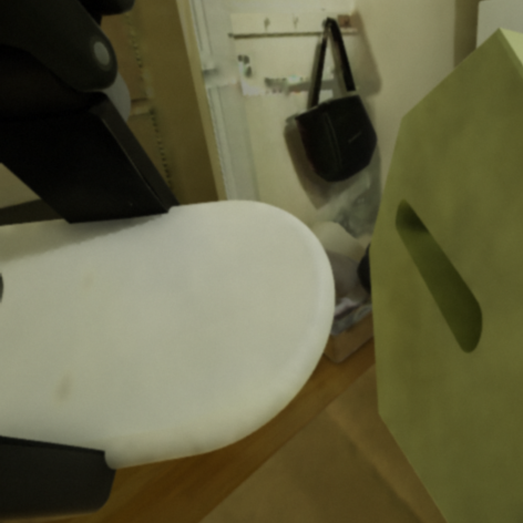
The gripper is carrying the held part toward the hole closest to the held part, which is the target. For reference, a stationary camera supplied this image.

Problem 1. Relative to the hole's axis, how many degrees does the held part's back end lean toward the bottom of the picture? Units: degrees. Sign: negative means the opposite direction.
12

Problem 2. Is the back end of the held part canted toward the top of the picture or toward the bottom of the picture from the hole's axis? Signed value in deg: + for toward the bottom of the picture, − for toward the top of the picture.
12
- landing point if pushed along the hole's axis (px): x=426, y=292

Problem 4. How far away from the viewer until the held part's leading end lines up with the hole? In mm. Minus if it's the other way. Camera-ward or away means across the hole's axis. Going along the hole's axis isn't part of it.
0.9

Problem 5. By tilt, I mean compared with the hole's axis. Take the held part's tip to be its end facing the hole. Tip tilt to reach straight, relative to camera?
10° away from the camera.

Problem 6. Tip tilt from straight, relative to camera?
10° toward the camera.
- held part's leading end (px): x=334, y=284
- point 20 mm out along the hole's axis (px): x=344, y=246

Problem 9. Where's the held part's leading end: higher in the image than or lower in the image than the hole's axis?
lower

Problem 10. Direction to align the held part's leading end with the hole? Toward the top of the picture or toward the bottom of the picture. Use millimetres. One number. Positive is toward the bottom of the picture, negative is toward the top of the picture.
-8.2
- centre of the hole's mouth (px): x=426, y=255
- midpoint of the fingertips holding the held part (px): x=112, y=329

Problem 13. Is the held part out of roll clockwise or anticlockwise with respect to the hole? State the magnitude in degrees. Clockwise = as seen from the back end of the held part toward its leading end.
clockwise, 29 degrees
